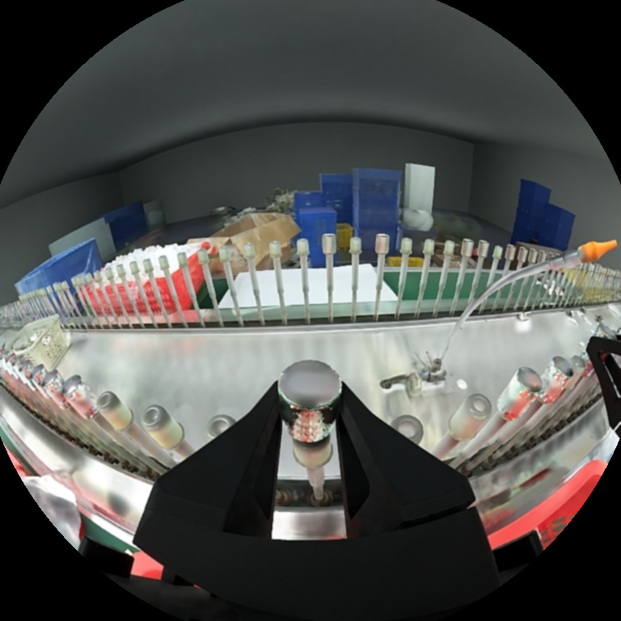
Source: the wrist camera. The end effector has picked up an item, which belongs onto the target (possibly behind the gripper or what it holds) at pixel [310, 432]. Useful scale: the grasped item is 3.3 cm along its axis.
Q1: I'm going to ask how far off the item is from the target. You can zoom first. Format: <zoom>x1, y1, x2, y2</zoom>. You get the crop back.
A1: <zoom>260, 360, 380, 480</zoom>
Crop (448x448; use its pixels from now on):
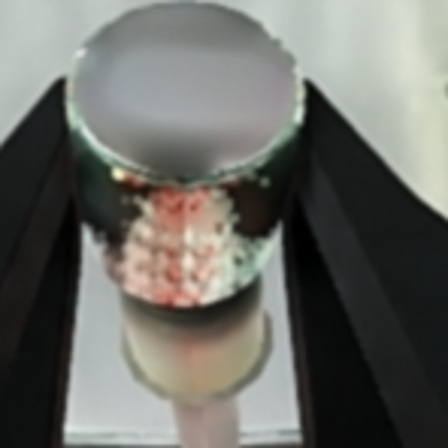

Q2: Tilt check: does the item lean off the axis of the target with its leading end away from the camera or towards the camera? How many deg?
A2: 1 degree away

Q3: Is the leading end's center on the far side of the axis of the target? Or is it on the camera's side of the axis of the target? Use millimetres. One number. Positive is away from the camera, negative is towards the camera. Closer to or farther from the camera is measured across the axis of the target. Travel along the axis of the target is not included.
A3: 4.8

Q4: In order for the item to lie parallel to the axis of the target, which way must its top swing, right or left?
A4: left

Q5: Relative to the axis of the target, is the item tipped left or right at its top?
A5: right

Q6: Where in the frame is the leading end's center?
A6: x=181, y=221

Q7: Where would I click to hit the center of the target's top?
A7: x=187, y=269

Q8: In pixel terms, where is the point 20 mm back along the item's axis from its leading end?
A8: x=183, y=143

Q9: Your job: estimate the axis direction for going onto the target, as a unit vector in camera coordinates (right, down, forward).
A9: [0.05, 0.82, 0.57]

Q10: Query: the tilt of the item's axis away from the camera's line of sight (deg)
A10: 28

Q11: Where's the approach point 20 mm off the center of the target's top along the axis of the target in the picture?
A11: x=179, y=199

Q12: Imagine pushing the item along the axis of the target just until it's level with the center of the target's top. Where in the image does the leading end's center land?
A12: x=183, y=239

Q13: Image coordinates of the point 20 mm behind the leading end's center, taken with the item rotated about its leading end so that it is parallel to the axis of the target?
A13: x=172, y=141

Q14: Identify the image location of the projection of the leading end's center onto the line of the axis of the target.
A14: x=185, y=251
